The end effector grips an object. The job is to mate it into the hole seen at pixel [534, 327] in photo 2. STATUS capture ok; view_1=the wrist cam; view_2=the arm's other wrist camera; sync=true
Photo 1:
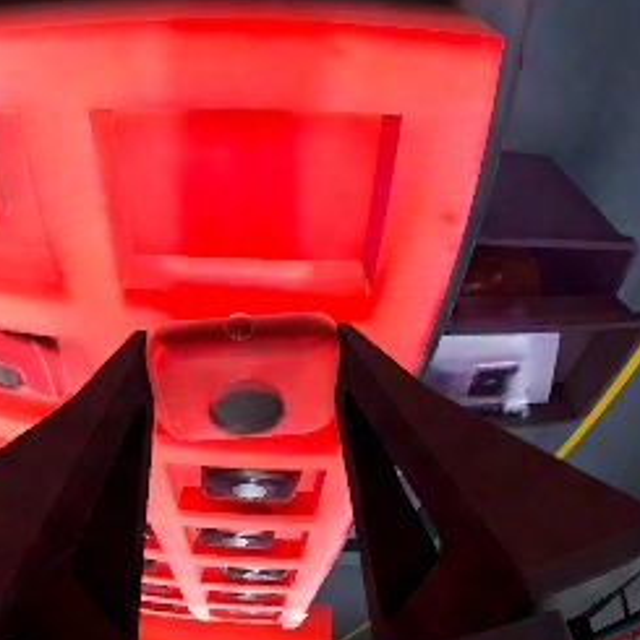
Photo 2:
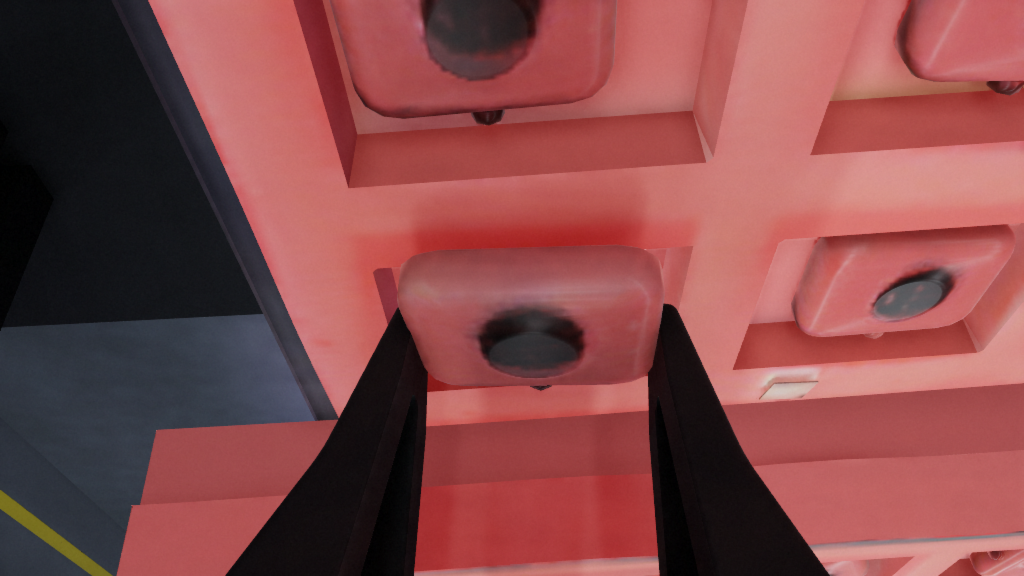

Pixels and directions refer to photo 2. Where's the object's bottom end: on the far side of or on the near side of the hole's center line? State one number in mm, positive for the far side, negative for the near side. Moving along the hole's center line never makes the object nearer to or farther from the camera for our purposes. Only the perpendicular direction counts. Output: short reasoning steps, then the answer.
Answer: Photo 2: leading end at (534, 301), hole at (534, 327)
Photo 1: leading end at (244, 369), hole at (243, 212)
Let g be the gap along the axis, d the offset away from photo 2's camera, and s the offset to the right in photo 2
s ≈ 0.4 mm
In photo 2 it looks -4.4 mm out along the axis: 0.83 g + 0.56 d = -4.4
In photo 1 it looks 35.7 mm out along the axis: 0.57 g - 0.82 d + 0.1 s = 35.7
Solving: g = 16.4 mm, d = -32.1 mm
Answer: -32.1
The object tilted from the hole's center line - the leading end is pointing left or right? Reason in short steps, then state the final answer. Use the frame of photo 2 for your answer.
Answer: Leading end at (534, 301)
10 mm back along its center line: (533, 354)
If it were straight, that would be at (539, 351)
The difference has a component of 6.1 px left
At about 6.19 px/mm, that's 6.1 / 6.19 = 1.0 mm
Its tail end leans asin(1.0 / 10) = 6° that way, so its leading end points right
Answer: Right
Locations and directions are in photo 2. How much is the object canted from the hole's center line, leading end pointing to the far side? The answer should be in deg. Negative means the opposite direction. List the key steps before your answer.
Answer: If it were straight, the object would be seen about 54° from end-on
It's seen about 59° from end-on
Its tail end leans 59 - 54 = 5° to the far side, so its leading end points to the near side
Answer: -5
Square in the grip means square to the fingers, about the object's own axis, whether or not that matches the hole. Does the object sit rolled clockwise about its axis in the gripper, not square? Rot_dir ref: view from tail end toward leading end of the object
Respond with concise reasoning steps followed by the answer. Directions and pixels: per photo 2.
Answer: Across its leading end, its midline runs from (414, 304) to (657, 298)
Square in the fingers, that would run from (413, 301) to (657, 301)
So it's rolled about 3° counterclockwise
Answer: No
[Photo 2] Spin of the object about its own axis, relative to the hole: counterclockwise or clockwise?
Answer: Counterclockwise
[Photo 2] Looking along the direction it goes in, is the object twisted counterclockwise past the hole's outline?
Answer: Yes.
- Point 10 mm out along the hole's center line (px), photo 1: (240, 240)
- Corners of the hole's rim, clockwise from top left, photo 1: (87, 108), (403, 113), (370, 296), (119, 287)
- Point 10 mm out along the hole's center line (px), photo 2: (538, 367)
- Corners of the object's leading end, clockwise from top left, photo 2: (391, 246), (665, 238), (651, 346), (432, 350)
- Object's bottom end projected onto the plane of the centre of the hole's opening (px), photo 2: (526, 228)
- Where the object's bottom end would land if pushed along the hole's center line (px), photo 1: (247, 317)
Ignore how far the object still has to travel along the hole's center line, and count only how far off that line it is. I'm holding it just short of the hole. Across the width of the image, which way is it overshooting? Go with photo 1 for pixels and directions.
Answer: To the right.
